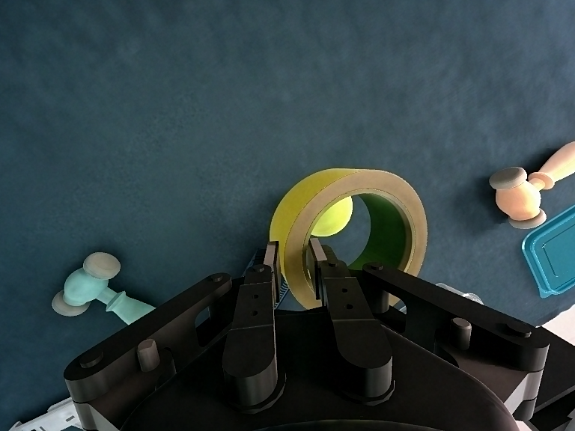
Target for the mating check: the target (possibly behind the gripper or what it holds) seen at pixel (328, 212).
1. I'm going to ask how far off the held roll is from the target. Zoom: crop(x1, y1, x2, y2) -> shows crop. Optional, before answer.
crop(230, 140, 420, 330)
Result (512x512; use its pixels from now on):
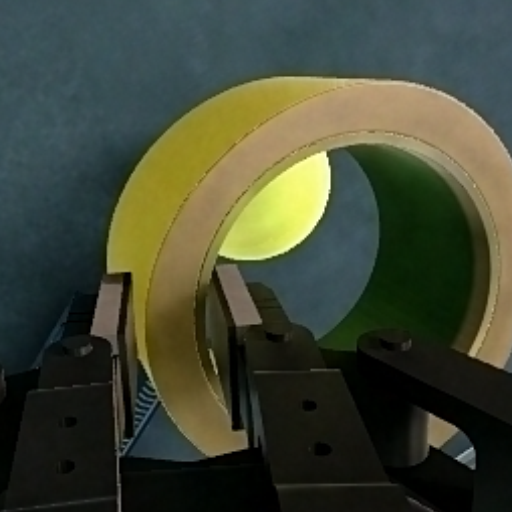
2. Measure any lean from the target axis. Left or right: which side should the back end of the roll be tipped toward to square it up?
Left
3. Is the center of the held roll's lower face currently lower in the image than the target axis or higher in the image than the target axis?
lower
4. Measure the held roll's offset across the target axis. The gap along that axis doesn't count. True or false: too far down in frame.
True
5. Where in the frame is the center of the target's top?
[266, 196]
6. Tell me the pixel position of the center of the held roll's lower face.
[271, 244]
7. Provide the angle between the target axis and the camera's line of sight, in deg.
18°
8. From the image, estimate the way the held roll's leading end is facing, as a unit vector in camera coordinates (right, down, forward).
[-0.24, -0.20, 0.95]
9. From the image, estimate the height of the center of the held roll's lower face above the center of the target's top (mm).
31 mm
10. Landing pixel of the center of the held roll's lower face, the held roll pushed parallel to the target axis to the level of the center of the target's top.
[249, 220]
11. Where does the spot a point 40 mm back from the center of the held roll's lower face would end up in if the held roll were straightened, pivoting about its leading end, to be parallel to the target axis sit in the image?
[311, 288]
